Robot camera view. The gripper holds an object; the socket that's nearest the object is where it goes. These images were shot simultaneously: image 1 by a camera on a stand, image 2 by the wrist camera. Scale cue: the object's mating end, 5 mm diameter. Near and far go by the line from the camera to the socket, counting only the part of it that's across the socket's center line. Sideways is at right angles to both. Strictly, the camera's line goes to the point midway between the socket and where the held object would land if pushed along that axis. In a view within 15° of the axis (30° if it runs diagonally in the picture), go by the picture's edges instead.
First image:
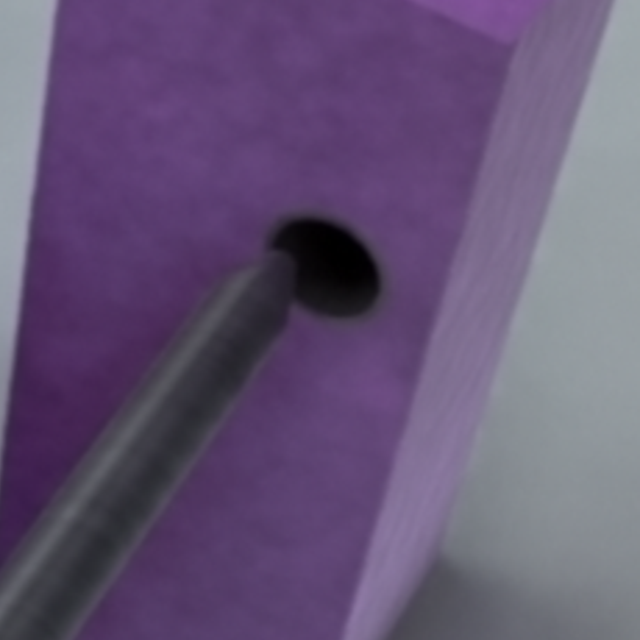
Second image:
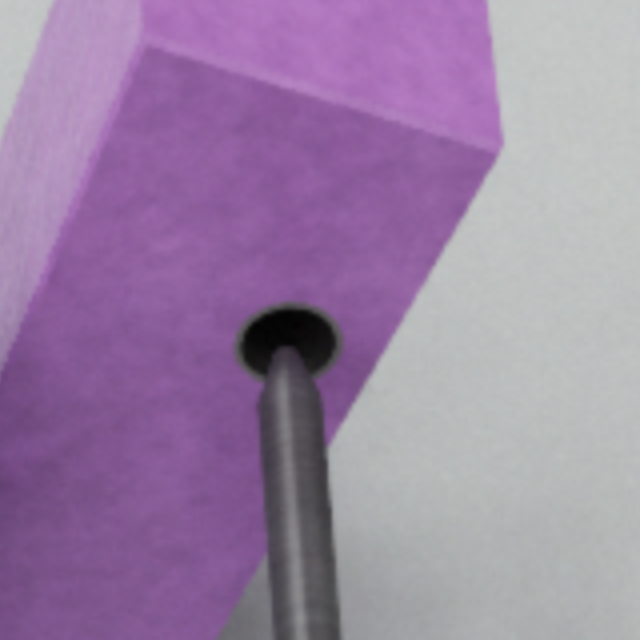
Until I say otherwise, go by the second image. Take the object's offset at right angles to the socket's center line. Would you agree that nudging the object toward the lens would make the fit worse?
Yes
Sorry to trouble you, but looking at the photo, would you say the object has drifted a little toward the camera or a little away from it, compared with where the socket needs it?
toward
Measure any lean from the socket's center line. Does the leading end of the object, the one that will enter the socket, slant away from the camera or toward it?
toward
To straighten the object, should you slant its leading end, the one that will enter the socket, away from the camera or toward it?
away
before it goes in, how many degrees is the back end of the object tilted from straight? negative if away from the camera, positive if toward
-3.2°
